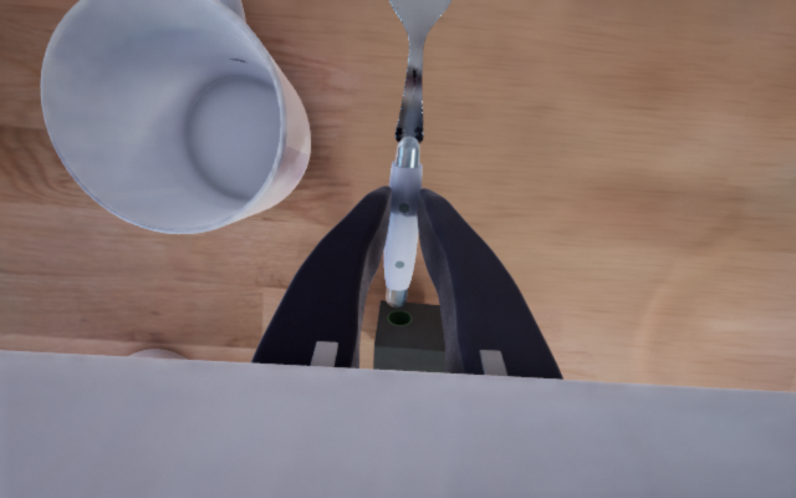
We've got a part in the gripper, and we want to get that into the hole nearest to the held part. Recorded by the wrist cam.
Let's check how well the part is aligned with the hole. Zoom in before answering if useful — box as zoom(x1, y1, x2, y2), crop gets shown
zoom(320, 240, 450, 370)
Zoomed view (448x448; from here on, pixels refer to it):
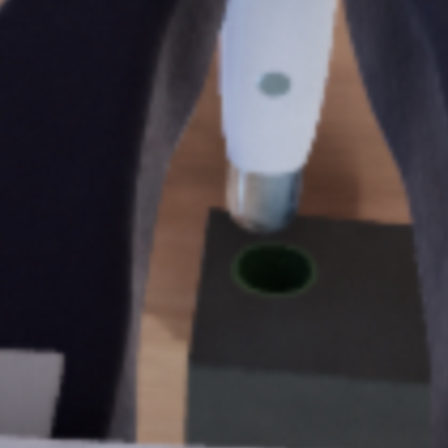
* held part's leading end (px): (261,225)
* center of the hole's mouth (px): (274,269)
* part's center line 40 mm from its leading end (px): (275,48)
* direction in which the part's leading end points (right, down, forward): [-0.06, 0.79, 0.60]
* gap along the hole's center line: 11.1 mm
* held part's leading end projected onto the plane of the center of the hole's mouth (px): (258,268)
